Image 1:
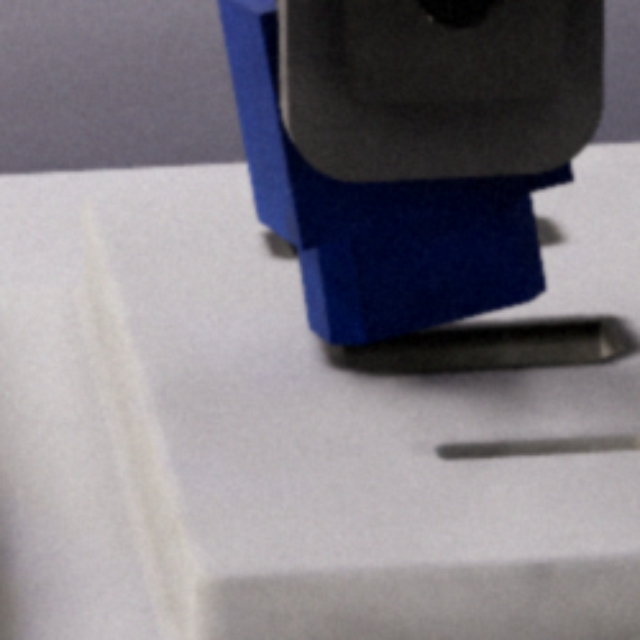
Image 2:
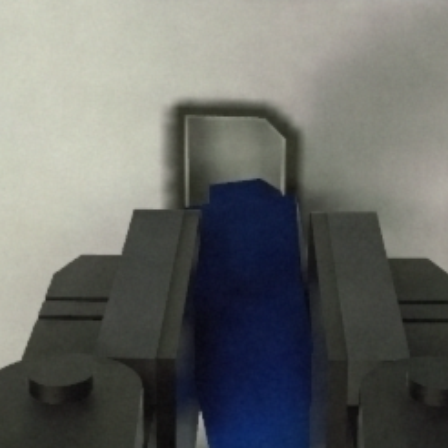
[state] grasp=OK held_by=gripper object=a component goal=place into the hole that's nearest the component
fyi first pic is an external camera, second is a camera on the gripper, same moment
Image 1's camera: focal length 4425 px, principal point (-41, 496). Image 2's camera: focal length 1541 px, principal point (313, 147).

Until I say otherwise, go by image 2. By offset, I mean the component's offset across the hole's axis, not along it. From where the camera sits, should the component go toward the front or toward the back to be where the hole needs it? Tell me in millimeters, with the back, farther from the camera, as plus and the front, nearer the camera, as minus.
-3.9 mm

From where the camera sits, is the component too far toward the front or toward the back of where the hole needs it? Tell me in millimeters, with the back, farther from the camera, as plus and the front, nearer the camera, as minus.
+3.9 mm

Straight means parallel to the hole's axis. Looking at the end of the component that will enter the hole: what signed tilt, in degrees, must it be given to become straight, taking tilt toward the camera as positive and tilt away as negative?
-9°

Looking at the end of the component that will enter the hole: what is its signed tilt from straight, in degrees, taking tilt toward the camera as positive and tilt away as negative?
9°

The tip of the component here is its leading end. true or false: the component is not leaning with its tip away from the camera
true

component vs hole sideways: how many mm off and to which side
2.5 mm, right

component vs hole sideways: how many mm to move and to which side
2.5 mm, left

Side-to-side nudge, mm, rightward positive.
-2.5 mm

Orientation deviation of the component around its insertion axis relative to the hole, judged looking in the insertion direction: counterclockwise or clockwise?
counterclockwise

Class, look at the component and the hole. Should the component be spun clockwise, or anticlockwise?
clockwise

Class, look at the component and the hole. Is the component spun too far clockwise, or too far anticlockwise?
anticlockwise

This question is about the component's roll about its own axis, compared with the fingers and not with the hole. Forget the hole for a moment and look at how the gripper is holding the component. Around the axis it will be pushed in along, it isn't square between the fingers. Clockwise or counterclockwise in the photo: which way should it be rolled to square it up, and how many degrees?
clockwise, 9 degrees

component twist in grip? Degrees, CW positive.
-9°
